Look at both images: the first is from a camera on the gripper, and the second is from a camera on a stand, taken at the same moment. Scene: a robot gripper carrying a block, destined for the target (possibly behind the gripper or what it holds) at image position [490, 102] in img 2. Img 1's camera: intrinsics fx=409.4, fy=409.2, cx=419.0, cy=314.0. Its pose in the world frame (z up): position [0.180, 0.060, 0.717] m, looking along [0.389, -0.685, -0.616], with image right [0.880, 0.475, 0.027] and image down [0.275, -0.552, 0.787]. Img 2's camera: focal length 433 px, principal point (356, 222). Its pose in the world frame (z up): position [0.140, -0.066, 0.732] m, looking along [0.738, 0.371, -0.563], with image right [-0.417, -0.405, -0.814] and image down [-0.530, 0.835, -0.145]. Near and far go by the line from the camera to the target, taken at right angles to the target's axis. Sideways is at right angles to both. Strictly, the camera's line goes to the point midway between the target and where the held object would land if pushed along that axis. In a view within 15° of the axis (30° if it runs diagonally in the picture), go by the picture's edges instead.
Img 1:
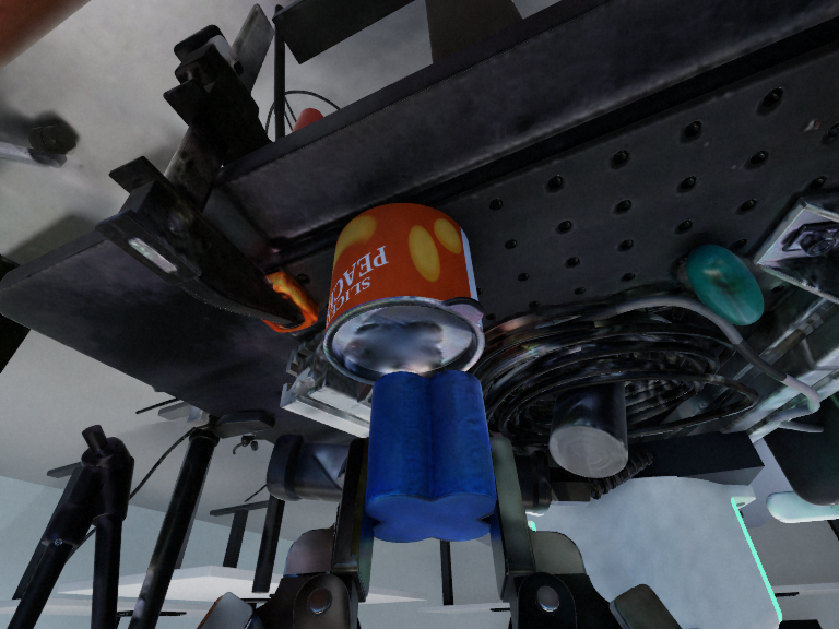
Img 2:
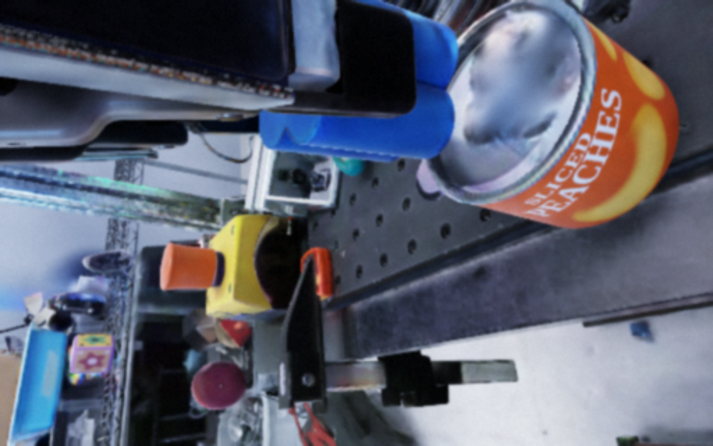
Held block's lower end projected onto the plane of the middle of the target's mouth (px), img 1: (424, 342)
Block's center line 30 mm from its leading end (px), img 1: (429, 486)
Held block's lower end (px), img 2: (410, 98)

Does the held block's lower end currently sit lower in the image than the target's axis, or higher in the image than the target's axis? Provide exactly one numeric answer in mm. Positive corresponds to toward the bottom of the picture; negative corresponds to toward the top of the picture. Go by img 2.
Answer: +8

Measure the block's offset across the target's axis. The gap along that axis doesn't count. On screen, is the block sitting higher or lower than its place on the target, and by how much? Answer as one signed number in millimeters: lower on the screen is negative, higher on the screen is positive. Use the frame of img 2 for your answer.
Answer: -8 mm
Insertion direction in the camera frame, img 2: [0.81, 0.14, 0.56]
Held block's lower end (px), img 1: (426, 402)
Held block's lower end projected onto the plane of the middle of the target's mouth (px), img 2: (468, 122)
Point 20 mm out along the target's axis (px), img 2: (445, 81)

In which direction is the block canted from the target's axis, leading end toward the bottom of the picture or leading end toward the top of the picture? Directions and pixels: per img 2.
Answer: Up
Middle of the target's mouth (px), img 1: (404, 350)

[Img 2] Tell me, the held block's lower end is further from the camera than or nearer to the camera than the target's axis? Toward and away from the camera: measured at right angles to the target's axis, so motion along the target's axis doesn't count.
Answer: Further

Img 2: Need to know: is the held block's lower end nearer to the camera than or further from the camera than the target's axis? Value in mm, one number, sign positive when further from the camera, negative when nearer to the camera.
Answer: +5
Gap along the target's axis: 26 mm
